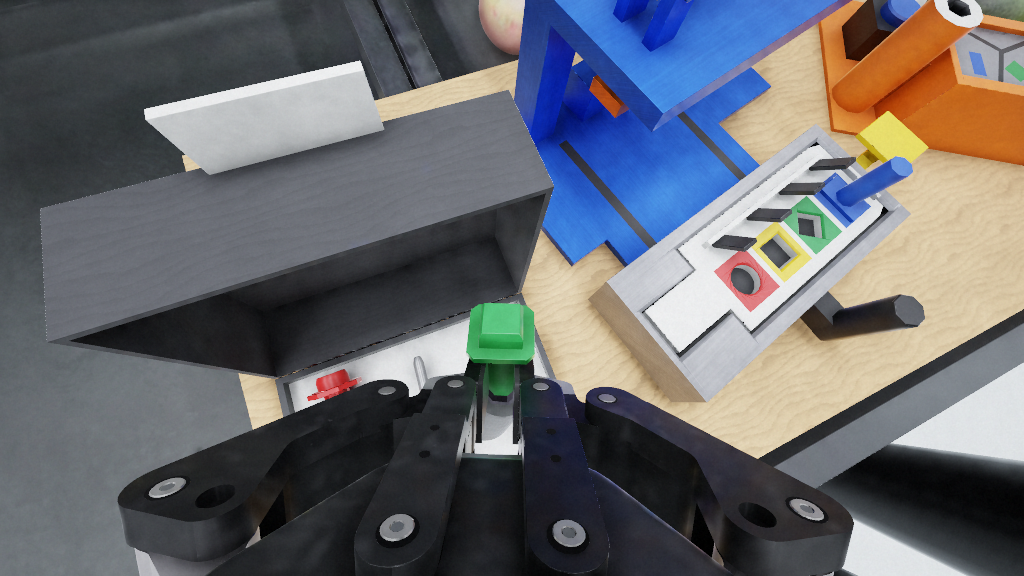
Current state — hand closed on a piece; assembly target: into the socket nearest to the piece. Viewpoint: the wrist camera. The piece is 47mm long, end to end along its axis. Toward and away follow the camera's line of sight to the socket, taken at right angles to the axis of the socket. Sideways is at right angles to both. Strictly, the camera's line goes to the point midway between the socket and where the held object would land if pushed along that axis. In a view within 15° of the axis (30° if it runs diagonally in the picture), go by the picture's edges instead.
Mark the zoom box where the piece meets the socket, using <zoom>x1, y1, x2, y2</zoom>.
<zoom>450, 320, 560, 430</zoom>
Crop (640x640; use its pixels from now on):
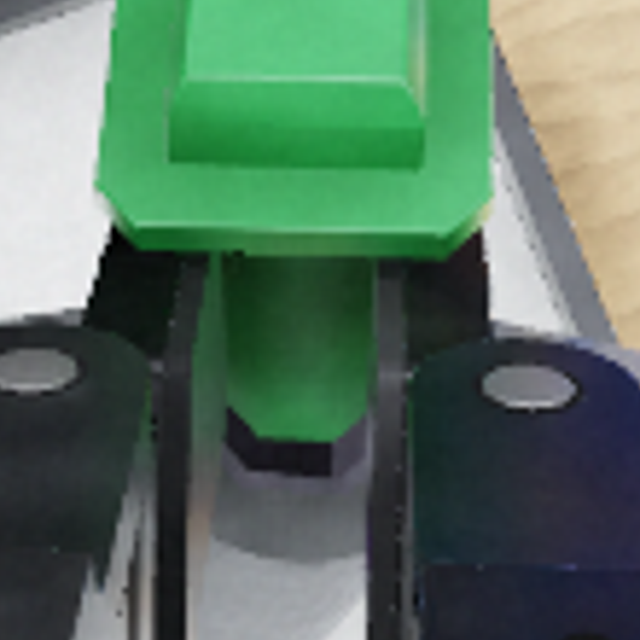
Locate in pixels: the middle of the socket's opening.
[298, 367]
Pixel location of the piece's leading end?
[301, 358]
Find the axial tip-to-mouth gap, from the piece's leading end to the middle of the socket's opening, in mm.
2.5 mm
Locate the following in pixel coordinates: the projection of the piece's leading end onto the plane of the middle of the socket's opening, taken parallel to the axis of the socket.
[295, 369]
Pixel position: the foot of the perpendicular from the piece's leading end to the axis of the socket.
[305, 356]
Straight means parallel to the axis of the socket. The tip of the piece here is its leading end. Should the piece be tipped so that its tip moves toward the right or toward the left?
Its tip should move toward the left.
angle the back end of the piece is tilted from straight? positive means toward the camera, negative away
-2°
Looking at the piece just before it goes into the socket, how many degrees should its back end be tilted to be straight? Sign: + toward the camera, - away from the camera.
+2°
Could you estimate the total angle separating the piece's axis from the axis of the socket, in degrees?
13°
